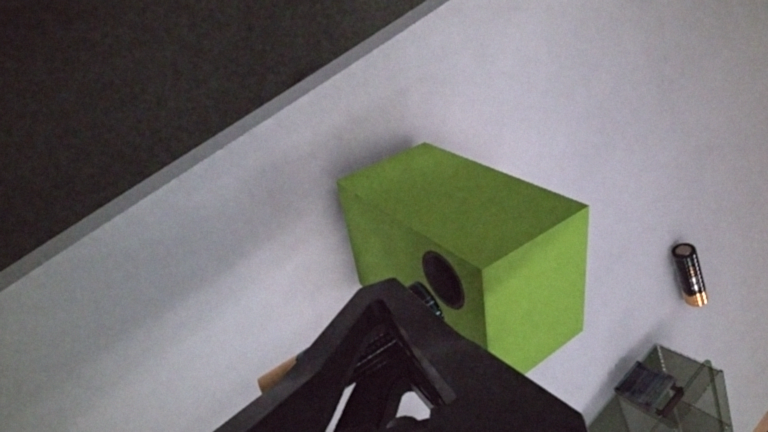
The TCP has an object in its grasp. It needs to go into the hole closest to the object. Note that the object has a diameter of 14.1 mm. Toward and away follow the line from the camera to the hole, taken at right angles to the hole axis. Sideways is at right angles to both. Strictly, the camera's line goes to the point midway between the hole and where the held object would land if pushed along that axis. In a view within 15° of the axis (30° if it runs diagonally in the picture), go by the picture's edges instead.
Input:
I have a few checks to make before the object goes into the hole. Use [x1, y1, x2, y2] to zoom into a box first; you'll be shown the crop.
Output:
[340, 230, 510, 400]
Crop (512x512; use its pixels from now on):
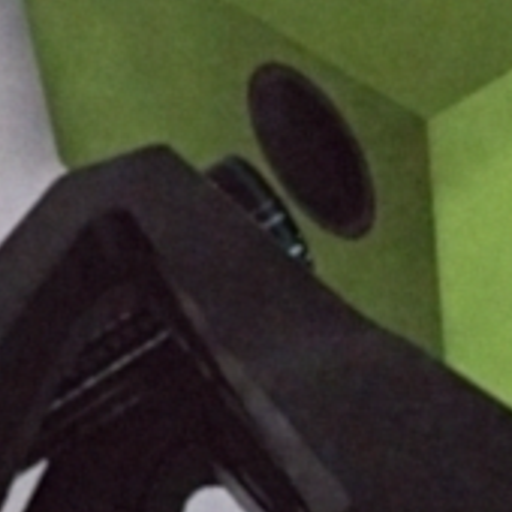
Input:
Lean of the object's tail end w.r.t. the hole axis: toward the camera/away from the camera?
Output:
away
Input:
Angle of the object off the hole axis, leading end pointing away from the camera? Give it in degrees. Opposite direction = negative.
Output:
-11
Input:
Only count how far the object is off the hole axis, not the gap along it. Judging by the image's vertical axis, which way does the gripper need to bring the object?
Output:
Up
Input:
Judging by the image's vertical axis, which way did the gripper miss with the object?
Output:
Down
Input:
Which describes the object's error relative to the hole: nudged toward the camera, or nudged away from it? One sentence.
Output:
It's nudged toward the camera.
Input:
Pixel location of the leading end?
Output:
[274, 216]
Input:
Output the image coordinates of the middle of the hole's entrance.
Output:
[308, 151]
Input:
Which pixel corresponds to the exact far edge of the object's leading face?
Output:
[258, 224]
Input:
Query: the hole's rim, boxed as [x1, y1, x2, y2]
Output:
[256, 76, 365, 226]
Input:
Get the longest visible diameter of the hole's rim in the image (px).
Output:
168 px
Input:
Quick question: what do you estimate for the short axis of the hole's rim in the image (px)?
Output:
76 px
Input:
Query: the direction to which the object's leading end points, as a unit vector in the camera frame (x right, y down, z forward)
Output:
[0.84, -0.48, 0.24]
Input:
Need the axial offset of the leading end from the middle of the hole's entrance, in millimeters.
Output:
8 mm
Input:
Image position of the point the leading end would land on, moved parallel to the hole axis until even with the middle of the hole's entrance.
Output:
[343, 174]
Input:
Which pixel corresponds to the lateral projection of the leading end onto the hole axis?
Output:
[241, 191]
